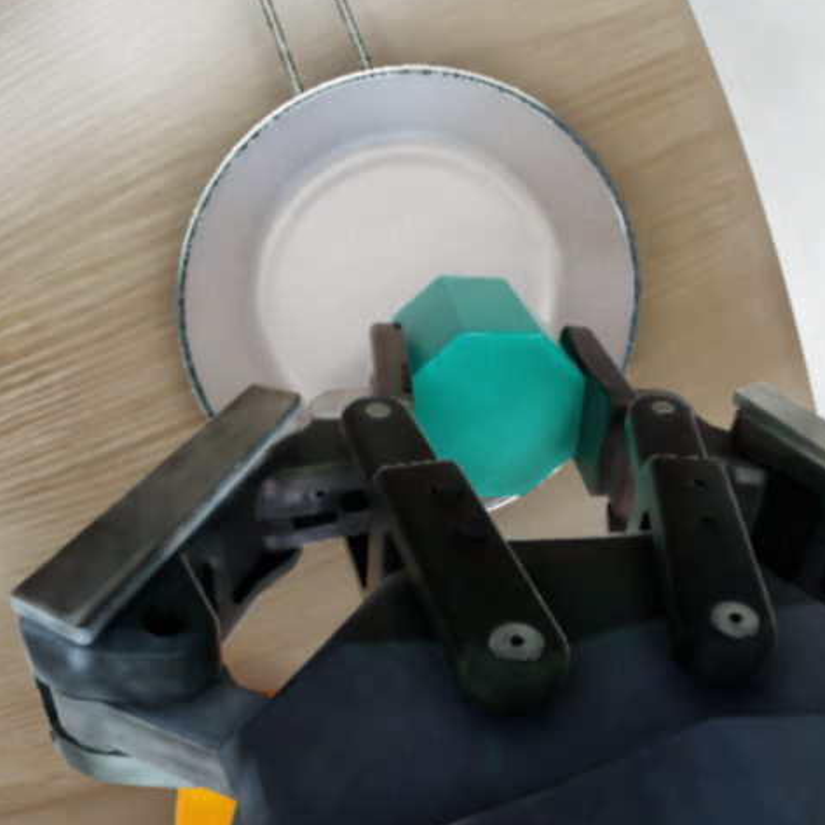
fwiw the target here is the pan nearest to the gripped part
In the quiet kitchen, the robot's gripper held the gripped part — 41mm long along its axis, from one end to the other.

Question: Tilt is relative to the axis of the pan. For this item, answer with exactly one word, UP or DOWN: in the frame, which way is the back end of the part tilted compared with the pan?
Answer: DOWN

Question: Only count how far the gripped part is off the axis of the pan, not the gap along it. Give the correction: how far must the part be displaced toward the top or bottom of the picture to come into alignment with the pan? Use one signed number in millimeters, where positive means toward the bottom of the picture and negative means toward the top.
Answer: -3.5 mm

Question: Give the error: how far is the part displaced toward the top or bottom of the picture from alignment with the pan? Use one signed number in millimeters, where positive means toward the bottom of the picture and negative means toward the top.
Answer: +3.5 mm

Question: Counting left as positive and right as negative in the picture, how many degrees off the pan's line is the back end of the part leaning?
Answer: 3°
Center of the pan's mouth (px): (418, 310)
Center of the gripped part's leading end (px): (466, 346)
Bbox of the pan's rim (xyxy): [187, 76, 633, 518]
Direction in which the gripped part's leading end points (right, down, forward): [0.02, -0.26, 0.97]

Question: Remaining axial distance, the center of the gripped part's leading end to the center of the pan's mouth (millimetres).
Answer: Can't tell exactly from nearly end-on: probably 19 to 42 mm. A look from the side would help.
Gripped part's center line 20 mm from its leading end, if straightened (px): (484, 368)
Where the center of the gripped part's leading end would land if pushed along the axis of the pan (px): (446, 322)
